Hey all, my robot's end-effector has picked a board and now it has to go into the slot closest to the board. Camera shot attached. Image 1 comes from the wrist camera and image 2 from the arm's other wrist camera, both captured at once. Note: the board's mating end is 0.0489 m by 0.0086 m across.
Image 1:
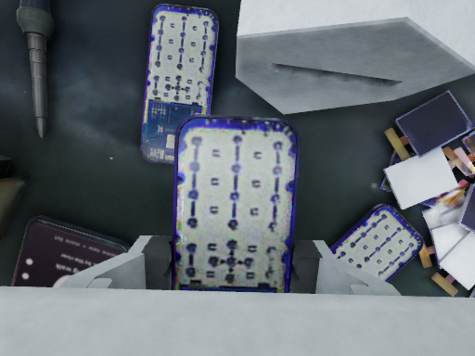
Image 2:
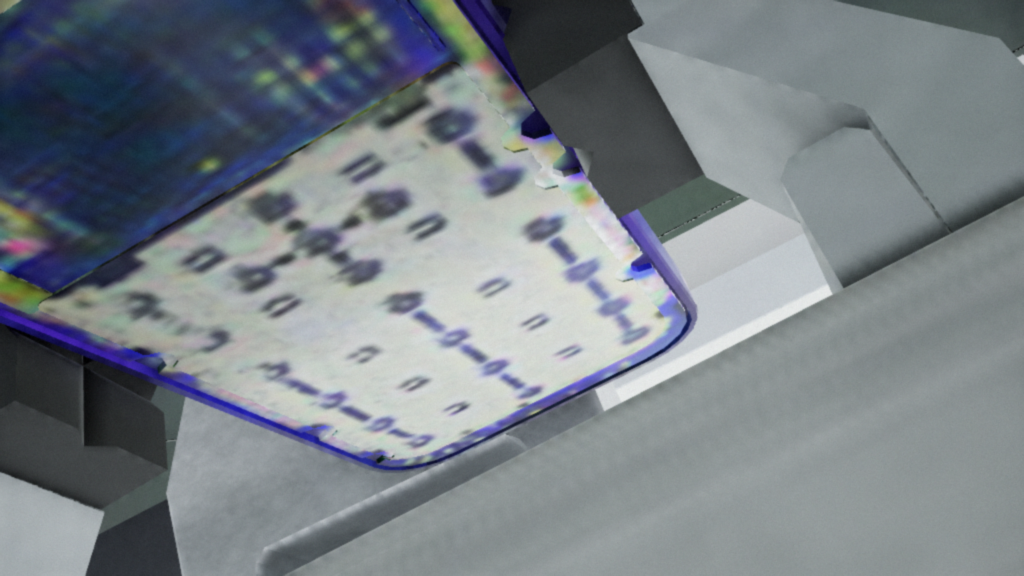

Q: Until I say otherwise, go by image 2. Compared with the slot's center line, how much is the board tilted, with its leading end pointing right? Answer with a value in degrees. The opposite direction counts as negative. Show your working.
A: Leading end at x=545, y=386
50 mm back along its center line: x=352, y=243
If it were straight, that would be at x=394, y=235
The difference has a component of 42.6 px left
At about 9.53 px/mm, that's 42.6 / 9.53 = 4.5 mm
Its back end leans asin(4.5 / 50) = 5° that way, so its leading end points right
Final answer: 5
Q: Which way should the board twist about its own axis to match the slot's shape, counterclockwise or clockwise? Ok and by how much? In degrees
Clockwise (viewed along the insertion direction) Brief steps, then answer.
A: Across its leading end, its midline runs from x=425, y=446 to x=672, y=323
Matched to the slot, that would run from x=426, y=448 to x=671, y=320
So it's rolled about 1° clockwise
Final answer: 1° counterclockwise
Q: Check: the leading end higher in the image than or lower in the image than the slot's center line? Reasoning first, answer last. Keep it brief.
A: Leading end at x=545, y=386, slot at x=390, y=519
Gap along the axis ≈ 20.4 mm
Pushed straight in, it lands at x=583, y=424
Its miss has a component of 79.7 px up in the image
Scale that way ≈ 6.27 px/mm
Offset = 79.7 / 6.27 = 12.7 mm
Final answer: higher
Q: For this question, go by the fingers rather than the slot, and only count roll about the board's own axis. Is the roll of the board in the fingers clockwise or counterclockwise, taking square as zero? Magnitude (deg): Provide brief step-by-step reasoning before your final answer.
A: Across its leading end, its midline runs from x=425, y=446 to x=672, y=323
Square in the fingers, that would run from x=426, y=448 to x=671, y=320
So it's rolled about 1° clockwise
Final answer: 1° clockwise
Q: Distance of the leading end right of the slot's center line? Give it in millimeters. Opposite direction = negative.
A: 32.3
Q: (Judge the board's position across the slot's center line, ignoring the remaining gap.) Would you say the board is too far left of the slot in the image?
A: No
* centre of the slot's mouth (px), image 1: x=333, y=76
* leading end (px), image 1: x=238, y=116
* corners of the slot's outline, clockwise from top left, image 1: x=272, y=62, x=403, y=81, x=388, y=87, x=268, y=70
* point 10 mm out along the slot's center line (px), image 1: x=329, y=101
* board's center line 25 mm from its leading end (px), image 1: x=235, y=179
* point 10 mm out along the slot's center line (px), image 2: x=362, y=507
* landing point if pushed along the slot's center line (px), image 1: x=245, y=64
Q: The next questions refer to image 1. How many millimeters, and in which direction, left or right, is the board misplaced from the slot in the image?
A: 34.3 mm, left
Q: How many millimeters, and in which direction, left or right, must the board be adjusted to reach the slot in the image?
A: 34.3 mm, right
